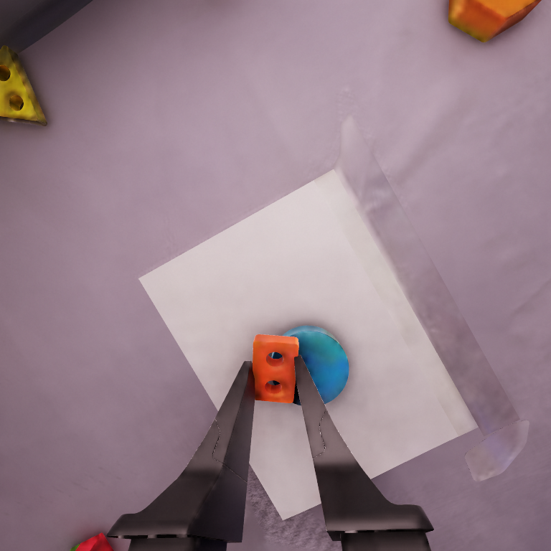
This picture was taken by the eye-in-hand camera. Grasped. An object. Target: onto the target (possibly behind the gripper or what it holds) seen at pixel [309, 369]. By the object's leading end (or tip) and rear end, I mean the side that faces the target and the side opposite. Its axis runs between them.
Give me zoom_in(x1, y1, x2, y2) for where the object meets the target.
zoom_in(160, 240, 400, 480)
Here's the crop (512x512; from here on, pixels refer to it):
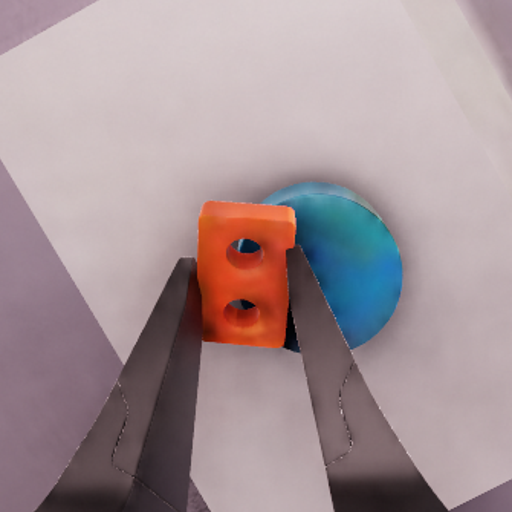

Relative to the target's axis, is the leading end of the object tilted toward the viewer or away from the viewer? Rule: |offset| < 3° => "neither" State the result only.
Toward

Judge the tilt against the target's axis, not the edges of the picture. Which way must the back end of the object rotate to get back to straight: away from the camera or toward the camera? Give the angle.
Toward the camera, 14.7°

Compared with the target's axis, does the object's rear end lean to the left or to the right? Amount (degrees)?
2.5° left

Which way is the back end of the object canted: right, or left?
It's canted left.

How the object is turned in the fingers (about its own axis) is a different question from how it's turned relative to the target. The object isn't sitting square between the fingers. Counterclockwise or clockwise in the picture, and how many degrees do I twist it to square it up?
Counterclockwise, 12.7°

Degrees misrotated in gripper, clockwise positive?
+12.7°

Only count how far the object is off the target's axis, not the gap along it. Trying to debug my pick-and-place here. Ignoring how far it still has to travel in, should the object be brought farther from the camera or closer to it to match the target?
Farther

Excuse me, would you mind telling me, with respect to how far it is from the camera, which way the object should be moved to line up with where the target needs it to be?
Farther from the camera

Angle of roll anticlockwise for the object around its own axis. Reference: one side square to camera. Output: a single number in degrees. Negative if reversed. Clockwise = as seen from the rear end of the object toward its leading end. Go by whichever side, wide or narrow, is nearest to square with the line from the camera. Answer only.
1.7
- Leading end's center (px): [244, 267]
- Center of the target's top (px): [318, 276]
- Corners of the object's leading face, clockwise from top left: [201, 198], [295, 206], [283, 329], [199, 322]
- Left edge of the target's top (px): [234, 281]
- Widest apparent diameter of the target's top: 169 px
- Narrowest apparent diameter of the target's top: 162 px
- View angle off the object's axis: 40.4°
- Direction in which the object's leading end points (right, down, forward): [0.06, -0.32, 0.94]
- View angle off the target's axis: 26.8°
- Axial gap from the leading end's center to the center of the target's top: 9.7 mm
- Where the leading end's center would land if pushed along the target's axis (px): [246, 252]
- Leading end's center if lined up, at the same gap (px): [322, 293]
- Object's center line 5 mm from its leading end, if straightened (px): [244, 275]
